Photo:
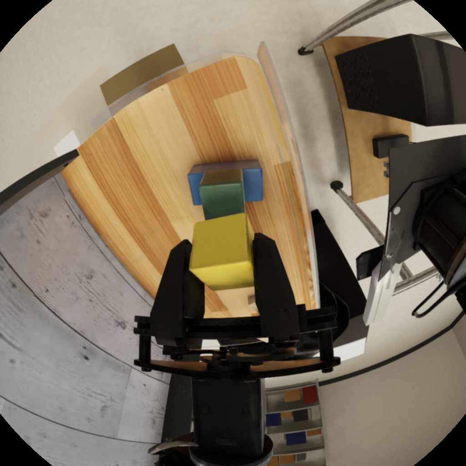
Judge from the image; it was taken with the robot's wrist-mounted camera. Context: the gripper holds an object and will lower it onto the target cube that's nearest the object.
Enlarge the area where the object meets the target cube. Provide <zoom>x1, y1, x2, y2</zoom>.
<zoom>140, 140, 290, 290</zoom>
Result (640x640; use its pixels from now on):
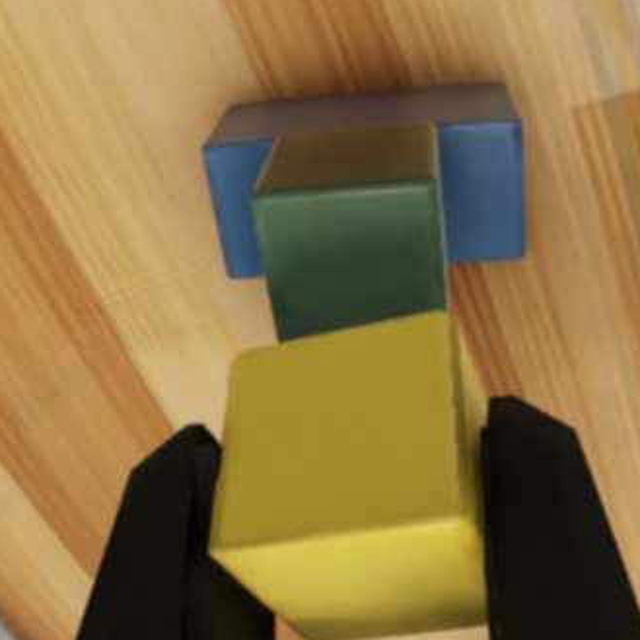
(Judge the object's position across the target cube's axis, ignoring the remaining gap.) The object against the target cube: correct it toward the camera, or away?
toward the camera
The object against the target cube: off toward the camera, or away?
away
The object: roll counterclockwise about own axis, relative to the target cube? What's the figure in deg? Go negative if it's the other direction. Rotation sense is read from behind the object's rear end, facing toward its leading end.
11
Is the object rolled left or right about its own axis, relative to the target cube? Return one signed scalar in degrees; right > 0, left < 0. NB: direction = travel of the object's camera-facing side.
-11
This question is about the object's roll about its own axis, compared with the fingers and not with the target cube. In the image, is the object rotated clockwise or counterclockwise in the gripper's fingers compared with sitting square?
counterclockwise
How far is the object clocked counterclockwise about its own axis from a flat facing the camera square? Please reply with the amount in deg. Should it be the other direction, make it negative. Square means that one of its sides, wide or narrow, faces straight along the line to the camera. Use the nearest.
18
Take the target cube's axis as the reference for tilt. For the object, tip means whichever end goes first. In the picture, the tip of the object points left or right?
left
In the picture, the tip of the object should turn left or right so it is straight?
right
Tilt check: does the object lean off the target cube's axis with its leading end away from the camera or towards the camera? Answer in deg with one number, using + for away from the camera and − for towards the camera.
-18
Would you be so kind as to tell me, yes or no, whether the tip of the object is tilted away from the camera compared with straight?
No
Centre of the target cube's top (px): (352, 275)
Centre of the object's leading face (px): (373, 396)
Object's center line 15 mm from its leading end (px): (373, 492)
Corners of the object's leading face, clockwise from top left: (226, 350), (454, 302), (503, 436), (311, 469)
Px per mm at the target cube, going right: 6.3
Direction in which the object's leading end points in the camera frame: [-0.01, -0.81, 0.59]
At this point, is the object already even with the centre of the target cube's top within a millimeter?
No
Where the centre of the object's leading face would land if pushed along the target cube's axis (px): (381, 298)
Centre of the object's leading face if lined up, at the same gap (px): (340, 370)
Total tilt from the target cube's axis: 18°
